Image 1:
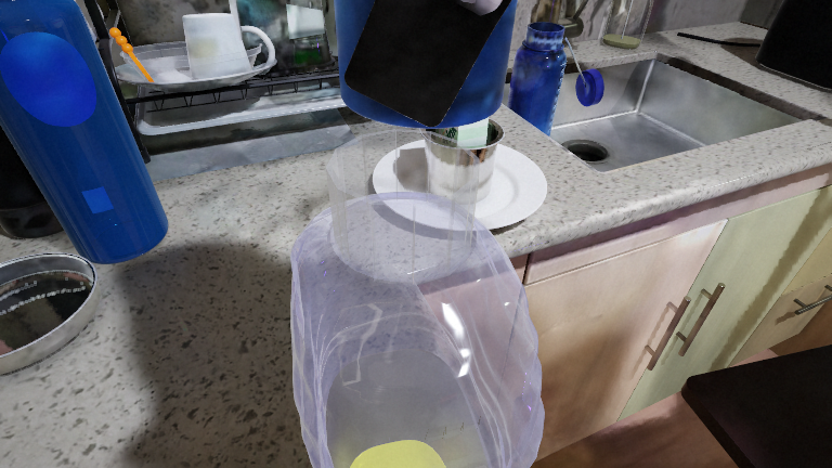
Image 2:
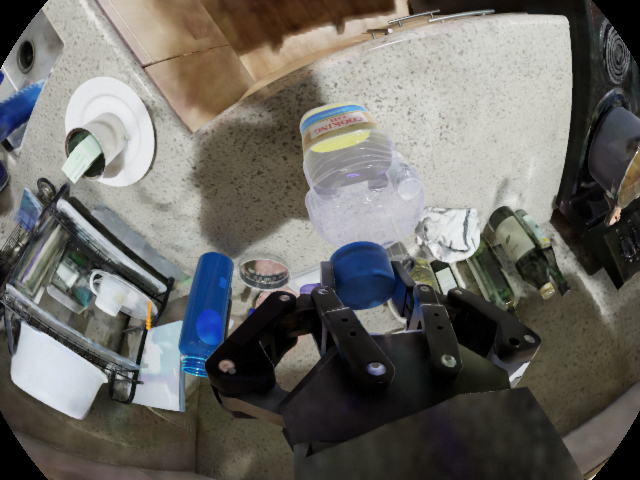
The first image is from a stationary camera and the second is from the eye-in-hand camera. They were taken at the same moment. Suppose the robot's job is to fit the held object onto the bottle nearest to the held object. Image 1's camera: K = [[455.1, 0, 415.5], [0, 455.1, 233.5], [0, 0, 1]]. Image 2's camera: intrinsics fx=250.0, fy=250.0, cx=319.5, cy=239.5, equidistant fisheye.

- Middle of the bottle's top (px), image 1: (404, 162)
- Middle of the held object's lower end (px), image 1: (421, 98)
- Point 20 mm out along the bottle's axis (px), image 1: (404, 78)
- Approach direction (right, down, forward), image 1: [-0.02, 0.78, 0.63]
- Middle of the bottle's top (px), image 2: (385, 254)
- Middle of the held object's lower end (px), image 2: (358, 261)
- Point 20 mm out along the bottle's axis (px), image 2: (392, 277)
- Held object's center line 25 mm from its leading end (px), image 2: (364, 292)
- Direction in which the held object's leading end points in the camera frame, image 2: [-0.05, -0.71, 0.70]
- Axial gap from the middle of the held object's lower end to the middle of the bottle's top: 7.0 mm
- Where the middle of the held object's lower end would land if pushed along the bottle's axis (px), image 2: (356, 253)
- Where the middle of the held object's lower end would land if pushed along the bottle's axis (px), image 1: (420, 123)
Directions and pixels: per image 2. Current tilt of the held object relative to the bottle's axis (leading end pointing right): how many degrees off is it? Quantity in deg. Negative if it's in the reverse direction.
1
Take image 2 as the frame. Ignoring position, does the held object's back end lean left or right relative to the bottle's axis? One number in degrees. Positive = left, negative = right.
1
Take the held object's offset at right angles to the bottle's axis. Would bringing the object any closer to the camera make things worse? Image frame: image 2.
Yes
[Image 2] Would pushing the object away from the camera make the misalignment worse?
No
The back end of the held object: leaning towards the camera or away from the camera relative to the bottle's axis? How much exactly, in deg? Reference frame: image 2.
Towards, 1°
